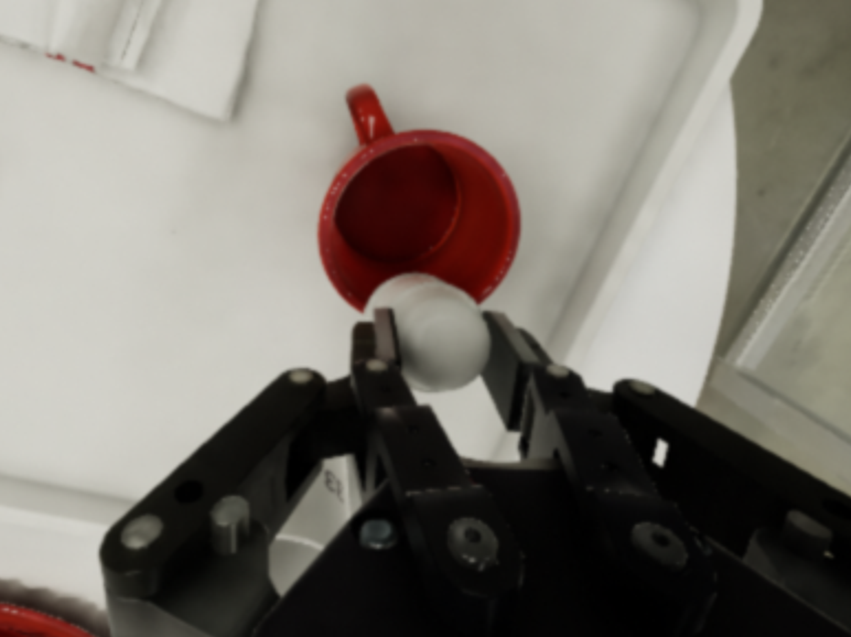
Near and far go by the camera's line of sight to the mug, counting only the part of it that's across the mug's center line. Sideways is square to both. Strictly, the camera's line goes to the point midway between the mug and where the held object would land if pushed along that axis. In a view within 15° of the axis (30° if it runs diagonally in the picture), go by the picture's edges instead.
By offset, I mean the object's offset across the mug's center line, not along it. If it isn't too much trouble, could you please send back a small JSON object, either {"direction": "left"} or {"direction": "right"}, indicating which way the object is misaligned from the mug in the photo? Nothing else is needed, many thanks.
{"direction": "left"}
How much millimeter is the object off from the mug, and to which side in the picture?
22 mm to the left
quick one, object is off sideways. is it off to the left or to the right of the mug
to the left
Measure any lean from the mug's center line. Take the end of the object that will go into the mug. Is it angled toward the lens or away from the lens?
Away from the lens
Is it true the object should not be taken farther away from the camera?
Yes
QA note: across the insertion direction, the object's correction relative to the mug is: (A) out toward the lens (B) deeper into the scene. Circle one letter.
A
